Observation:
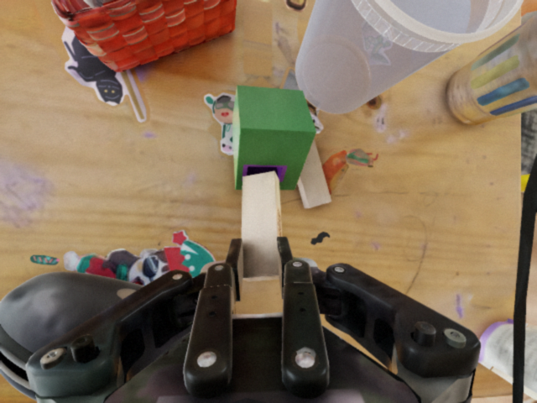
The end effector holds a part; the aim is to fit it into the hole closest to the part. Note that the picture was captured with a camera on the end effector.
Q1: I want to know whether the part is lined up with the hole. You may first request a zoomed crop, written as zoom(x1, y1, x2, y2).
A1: zoom(170, 160, 340, 330)
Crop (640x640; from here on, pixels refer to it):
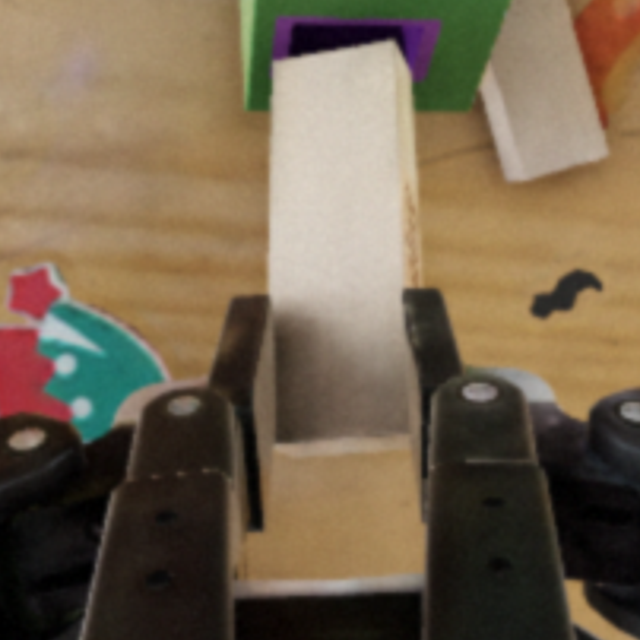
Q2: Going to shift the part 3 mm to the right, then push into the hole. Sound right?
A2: No. Swing the part's back end 5 degrees to the right and 9 degrees toward the viewer, pivoting on its leading end. Twist it 25 degrees clockwise, as seen from its back end. Then make that move, and guide it straight in.
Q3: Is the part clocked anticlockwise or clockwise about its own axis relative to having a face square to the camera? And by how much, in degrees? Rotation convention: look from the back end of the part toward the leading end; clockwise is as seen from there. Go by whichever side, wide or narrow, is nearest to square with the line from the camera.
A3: Anticlockwise, 17 degrees
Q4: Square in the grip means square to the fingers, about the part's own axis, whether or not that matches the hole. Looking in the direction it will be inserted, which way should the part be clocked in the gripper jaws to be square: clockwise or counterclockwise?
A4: Clockwise
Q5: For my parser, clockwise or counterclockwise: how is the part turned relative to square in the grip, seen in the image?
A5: counterclockwise
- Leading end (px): [342, 66]
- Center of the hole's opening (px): [354, 50]
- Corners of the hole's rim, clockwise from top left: [292, 23], [424, 26], [410, 75], [285, 73]
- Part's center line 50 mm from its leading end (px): [346, 306]
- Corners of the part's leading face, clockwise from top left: [271, 60], [394, 38], [411, 73], [295, 93]
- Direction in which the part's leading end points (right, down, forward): [-0.03, -0.90, 0.44]
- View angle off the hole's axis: 49 degrees
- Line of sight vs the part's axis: 58 degrees
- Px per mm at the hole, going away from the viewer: 3.3
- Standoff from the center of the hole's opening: 4 mm
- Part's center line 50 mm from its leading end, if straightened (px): [370, 288]
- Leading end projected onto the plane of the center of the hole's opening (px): [340, 50]
